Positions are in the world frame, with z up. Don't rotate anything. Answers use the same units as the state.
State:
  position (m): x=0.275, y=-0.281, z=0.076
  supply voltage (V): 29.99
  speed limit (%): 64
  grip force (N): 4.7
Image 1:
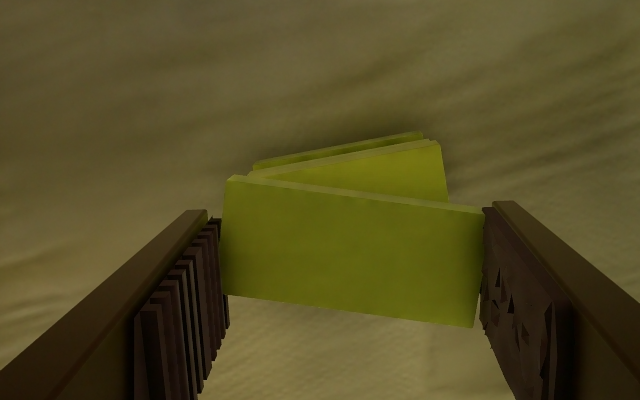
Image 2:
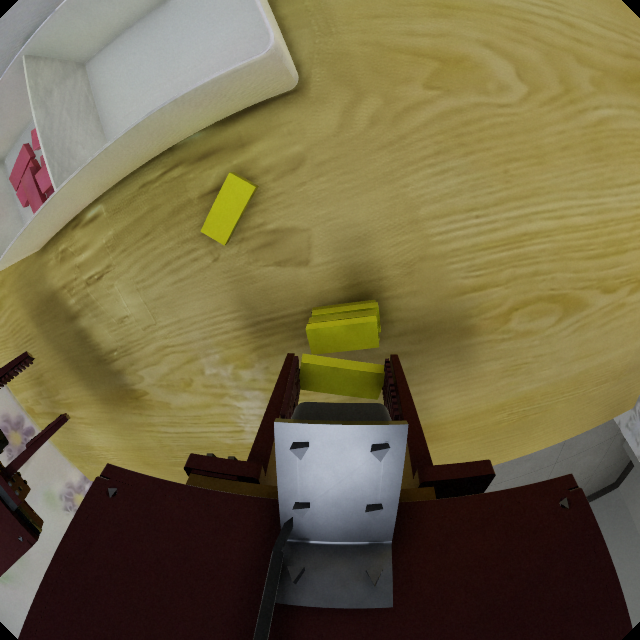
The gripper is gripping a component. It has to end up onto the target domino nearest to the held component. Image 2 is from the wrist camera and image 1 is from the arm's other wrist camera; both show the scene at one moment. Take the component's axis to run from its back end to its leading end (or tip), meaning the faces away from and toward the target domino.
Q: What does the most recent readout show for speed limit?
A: 64%
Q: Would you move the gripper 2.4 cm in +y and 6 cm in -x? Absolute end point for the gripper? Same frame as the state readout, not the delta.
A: x=0.215, y=-0.257, z=0.076
